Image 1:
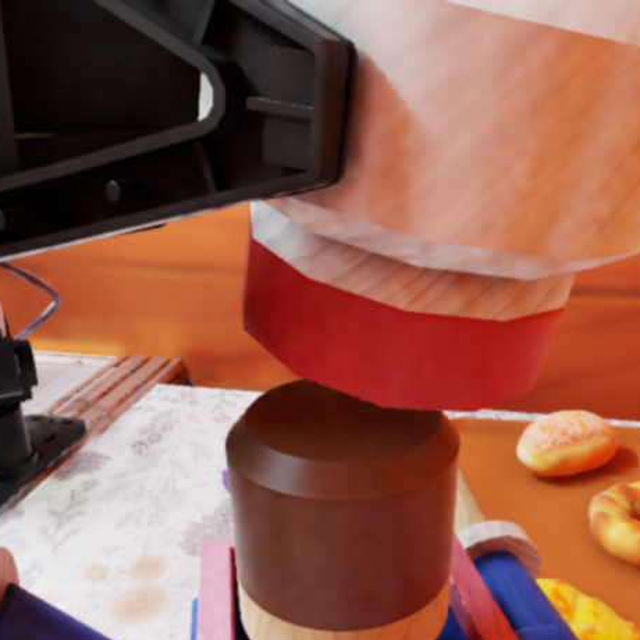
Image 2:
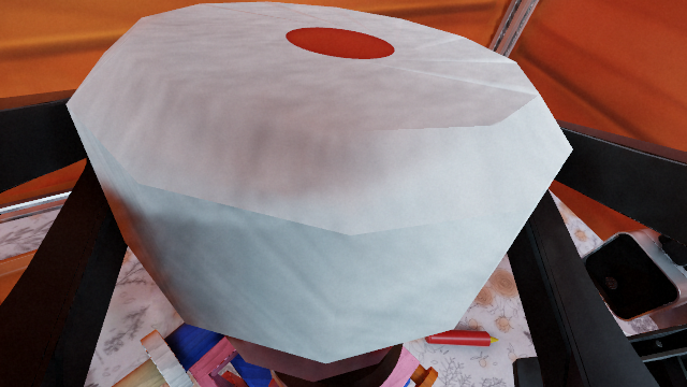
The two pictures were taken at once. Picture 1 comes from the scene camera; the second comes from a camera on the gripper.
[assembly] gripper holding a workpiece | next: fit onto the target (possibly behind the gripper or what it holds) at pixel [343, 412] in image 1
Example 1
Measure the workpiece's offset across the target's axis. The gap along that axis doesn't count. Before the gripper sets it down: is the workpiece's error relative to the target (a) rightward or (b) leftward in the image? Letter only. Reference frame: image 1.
a
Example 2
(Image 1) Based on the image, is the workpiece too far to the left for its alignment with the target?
No
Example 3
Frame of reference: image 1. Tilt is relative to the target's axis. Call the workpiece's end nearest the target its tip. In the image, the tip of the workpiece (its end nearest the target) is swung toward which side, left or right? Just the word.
left
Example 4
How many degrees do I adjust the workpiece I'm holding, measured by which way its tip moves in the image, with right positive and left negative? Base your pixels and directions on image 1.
10.5°
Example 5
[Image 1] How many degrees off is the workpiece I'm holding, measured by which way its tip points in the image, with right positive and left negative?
-10.5°
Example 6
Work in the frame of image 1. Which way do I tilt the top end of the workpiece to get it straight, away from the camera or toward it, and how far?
Away from the camera, 7.9 degrees
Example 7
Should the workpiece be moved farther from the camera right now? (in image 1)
No
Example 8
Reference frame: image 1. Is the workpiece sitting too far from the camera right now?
Yes
